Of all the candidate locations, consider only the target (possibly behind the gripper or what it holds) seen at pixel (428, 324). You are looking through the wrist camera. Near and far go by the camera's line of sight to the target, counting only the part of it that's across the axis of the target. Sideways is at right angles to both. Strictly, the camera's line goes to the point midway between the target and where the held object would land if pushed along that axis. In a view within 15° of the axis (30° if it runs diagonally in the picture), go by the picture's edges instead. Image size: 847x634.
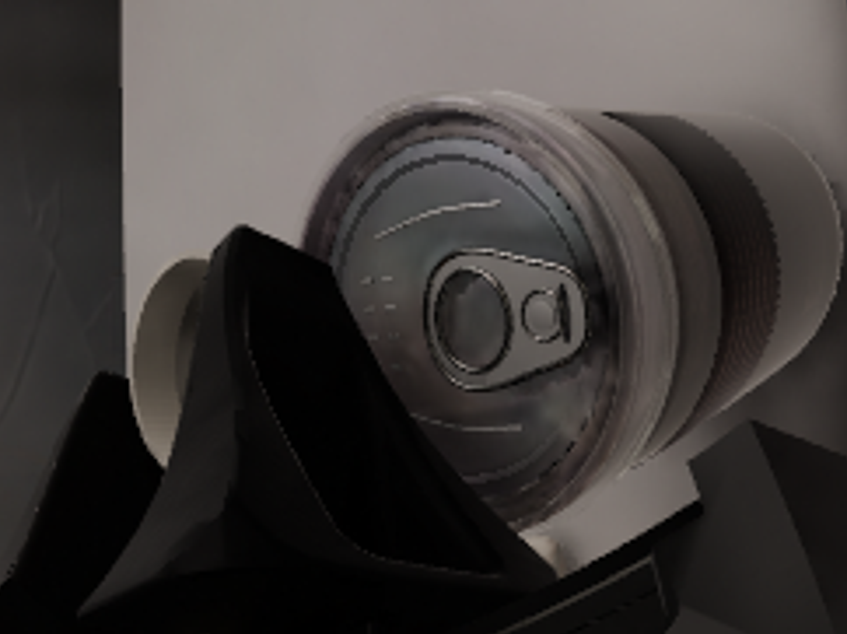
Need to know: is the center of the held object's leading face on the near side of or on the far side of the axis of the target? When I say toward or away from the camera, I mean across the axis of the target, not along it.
far side
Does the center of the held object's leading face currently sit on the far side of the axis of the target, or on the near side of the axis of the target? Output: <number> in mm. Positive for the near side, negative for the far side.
-32.8
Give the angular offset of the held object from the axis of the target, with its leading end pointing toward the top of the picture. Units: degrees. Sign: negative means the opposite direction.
-7
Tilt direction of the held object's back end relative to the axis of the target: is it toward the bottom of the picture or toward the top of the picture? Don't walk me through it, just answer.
up
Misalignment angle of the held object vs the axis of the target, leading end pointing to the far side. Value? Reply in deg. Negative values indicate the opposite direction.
6
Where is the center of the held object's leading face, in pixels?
(240, 365)
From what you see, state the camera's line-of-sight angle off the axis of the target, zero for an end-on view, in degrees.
43 degrees
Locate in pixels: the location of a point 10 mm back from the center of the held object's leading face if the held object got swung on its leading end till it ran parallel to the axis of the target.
(192, 371)
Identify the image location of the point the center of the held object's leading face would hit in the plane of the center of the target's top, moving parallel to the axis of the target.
(303, 355)
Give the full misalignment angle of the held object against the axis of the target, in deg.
9 degrees
